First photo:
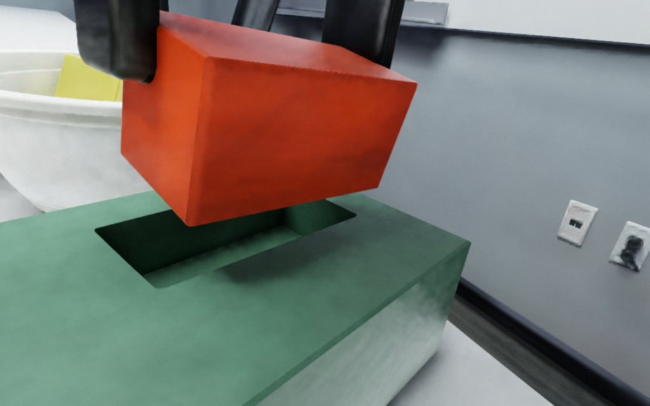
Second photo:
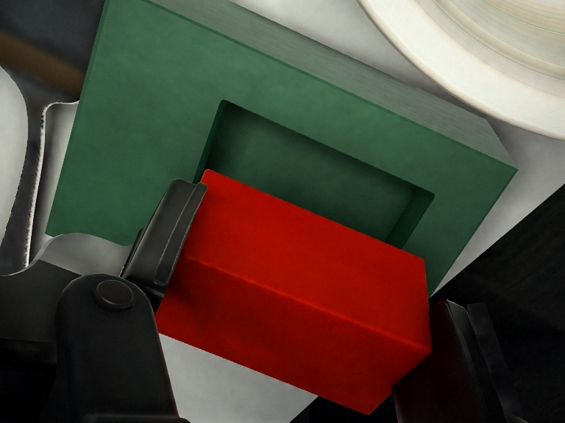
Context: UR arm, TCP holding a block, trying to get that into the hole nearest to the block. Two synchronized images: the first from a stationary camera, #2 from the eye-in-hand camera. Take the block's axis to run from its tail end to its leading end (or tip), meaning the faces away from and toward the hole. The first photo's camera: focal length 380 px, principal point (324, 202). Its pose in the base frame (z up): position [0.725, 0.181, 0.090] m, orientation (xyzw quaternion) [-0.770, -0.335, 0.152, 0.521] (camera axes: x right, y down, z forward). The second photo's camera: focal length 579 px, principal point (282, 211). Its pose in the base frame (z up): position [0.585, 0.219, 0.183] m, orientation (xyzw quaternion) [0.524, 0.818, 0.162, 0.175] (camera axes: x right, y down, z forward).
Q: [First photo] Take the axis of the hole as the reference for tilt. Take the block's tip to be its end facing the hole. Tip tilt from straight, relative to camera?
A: 7° away from the camera.
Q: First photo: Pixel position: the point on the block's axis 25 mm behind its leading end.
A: (294, 72)
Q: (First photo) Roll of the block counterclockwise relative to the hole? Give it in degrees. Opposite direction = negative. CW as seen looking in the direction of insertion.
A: -1
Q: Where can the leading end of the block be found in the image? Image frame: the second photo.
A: (295, 251)
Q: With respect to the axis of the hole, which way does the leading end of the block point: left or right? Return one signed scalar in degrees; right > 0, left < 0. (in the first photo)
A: -10
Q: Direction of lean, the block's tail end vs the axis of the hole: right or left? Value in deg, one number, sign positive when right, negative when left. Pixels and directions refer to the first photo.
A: 10
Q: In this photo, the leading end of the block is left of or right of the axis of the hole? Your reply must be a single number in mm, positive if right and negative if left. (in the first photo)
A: 6
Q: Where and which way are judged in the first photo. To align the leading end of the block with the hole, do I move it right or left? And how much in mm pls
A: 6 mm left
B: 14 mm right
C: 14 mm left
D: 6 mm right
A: A
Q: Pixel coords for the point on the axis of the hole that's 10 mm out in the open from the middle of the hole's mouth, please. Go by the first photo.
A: (242, 187)
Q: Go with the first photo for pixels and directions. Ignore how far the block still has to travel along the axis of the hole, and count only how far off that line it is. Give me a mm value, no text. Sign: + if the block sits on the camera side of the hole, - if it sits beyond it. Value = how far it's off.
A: 4
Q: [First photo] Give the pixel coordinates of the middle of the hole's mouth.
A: (241, 221)
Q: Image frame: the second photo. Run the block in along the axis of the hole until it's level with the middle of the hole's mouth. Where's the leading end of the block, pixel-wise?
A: (300, 222)
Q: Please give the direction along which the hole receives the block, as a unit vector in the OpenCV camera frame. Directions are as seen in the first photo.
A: [-0.11, 0.90, 0.41]
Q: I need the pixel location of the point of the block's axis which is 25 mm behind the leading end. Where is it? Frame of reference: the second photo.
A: (281, 327)
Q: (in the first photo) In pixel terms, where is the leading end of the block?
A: (268, 174)
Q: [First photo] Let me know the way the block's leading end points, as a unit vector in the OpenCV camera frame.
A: [-0.30, 0.83, 0.48]
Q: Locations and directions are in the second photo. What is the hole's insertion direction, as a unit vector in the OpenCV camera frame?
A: [0.12, -0.45, 0.89]
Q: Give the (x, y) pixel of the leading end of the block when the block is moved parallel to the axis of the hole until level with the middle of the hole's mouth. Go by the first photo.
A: (264, 230)
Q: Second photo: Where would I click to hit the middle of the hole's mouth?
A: (305, 198)
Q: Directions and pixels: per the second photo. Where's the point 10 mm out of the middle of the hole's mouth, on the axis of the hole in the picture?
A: (301, 215)
